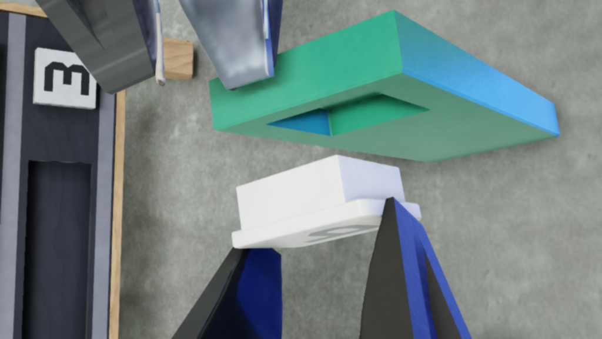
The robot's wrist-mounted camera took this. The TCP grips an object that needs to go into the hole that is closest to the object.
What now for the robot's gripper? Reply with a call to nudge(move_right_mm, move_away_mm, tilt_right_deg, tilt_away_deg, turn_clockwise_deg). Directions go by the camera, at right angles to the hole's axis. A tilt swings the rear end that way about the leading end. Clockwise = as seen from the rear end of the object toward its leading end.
nudge(7.7, 12.4, -2, 4, 0)
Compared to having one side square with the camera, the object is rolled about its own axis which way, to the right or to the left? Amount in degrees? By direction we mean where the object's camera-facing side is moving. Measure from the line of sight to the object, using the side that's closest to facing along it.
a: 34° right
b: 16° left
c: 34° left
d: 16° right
c
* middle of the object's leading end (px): [318, 176]
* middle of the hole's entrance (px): [350, 116]
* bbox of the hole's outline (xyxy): [264, 91, 431, 136]
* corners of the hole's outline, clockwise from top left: [264, 124], [374, 91], [431, 109], [331, 136]
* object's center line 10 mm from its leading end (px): [327, 228]
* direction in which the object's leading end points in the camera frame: [-0.15, -0.96, 0.22]
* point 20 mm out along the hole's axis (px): [362, 210]
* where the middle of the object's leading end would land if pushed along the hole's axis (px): [310, 107]
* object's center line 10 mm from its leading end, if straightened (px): [325, 229]
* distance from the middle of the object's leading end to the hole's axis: 1.5 cm
